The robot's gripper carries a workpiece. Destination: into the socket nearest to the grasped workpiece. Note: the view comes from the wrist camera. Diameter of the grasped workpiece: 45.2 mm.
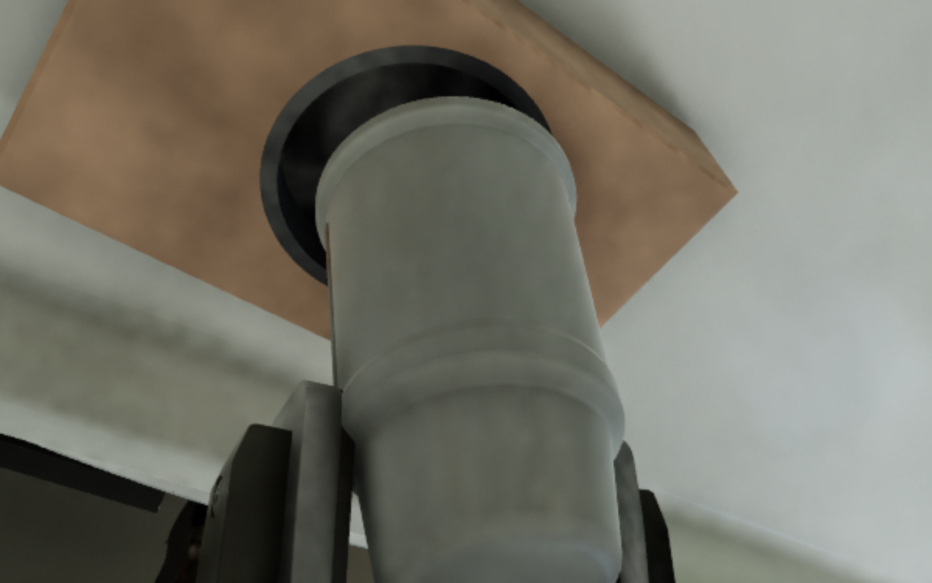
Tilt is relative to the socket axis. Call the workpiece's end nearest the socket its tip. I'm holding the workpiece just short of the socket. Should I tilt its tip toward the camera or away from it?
Away from the camera.
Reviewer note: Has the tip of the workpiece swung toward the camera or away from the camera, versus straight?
The tip has swung 8° toward the camera.
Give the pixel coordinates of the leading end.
[445, 204]
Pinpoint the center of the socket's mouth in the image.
[411, 188]
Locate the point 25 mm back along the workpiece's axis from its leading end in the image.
[460, 307]
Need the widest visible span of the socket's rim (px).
266 px
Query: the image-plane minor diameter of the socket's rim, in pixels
230 px
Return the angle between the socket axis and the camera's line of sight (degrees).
31°
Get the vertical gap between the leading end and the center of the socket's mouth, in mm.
7.8 mm
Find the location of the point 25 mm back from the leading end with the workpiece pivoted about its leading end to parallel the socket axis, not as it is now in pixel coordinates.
[460, 291]
